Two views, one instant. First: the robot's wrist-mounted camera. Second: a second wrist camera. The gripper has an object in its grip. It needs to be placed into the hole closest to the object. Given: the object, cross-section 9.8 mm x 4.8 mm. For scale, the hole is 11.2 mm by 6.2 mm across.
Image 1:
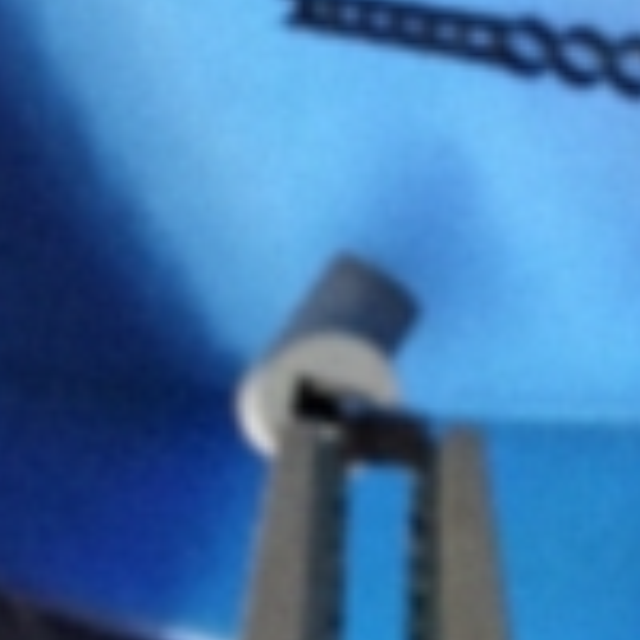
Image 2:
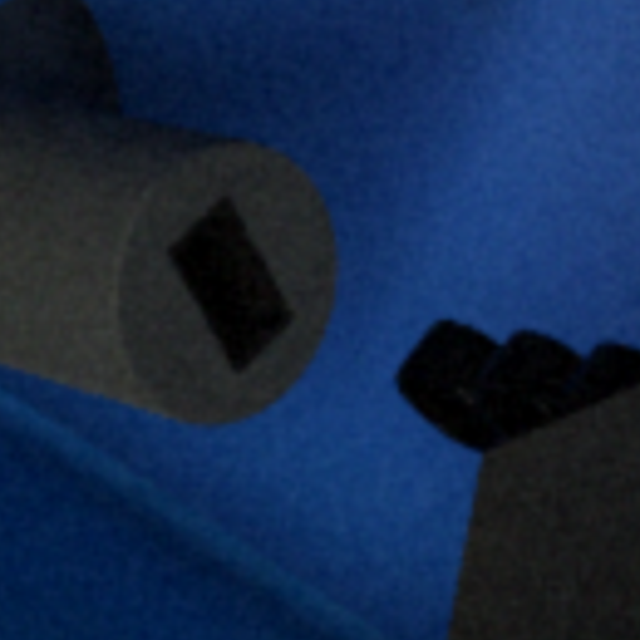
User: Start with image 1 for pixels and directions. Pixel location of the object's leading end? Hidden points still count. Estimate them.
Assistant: [380, 420]
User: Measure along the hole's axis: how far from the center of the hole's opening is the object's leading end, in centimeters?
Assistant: 2.02 cm
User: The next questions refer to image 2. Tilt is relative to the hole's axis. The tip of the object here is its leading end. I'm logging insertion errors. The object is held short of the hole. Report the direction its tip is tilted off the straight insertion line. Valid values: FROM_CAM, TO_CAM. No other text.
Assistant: FROM_CAM
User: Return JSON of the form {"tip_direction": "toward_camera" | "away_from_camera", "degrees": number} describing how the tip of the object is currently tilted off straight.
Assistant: {"tip_direction": "away_from_camera", "degrees": 9}
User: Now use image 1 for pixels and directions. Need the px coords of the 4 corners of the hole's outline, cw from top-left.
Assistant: [302, 377], [370, 396], [360, 434], [291, 414]
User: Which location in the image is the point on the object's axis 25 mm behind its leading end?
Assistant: [380, 425]
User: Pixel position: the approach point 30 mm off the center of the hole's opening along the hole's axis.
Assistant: [362, 408]
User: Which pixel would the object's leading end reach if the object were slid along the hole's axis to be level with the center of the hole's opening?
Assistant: [357, 417]
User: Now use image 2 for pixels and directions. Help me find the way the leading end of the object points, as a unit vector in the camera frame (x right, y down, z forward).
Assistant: [-0.65, -0.13, 0.75]
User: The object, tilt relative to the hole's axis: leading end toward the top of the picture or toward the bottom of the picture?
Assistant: down
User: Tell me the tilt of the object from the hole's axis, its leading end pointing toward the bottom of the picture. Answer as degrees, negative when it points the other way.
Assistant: +4
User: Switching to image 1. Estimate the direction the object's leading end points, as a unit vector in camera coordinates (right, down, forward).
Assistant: [0.02, 0.30, 0.95]
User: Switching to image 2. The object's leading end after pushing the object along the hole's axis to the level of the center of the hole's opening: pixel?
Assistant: [249, 332]
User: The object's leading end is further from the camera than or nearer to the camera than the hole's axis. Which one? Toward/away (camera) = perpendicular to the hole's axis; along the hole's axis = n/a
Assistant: further
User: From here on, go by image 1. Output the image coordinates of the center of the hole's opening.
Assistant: [331, 405]
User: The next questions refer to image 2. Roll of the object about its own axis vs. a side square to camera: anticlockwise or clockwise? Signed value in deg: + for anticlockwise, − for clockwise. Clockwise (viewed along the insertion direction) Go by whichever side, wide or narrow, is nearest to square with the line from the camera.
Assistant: -33
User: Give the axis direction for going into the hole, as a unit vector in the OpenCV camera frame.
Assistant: [-0.74, -0.22, 0.63]
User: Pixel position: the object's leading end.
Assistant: [427, 381]
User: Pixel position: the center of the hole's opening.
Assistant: [232, 285]
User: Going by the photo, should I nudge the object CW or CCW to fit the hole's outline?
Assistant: Nudge it 9° CW.
